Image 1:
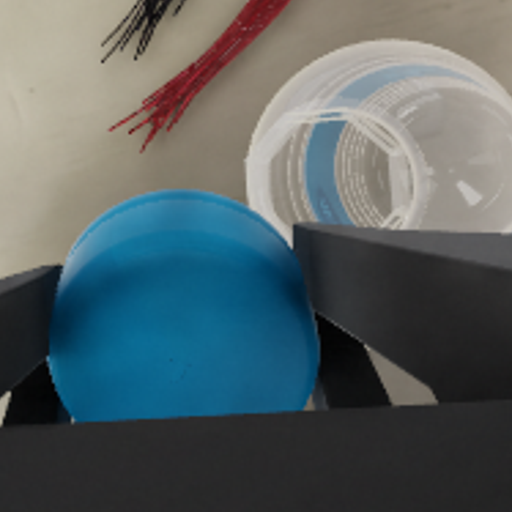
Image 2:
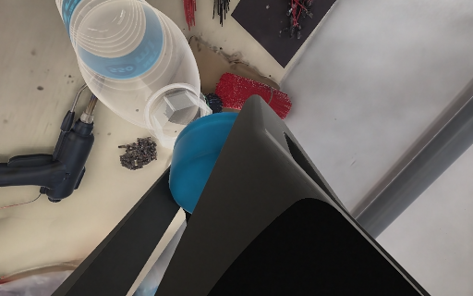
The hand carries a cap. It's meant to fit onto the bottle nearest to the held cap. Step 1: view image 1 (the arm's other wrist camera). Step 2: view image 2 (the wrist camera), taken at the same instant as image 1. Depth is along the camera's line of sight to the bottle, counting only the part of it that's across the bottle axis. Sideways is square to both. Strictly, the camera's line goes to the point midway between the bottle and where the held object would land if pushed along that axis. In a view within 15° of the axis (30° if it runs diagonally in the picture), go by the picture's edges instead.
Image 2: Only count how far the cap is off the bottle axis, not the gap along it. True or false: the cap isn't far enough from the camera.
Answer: True
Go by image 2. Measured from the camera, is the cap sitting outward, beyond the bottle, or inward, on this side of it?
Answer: Inward
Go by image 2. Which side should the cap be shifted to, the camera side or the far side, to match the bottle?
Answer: The far side, 17 mm.
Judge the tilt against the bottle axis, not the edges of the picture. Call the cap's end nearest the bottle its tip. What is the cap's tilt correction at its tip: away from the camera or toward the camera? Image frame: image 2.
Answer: The tip needs 13° toward the camera.
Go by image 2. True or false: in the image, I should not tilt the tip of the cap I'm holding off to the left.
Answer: False
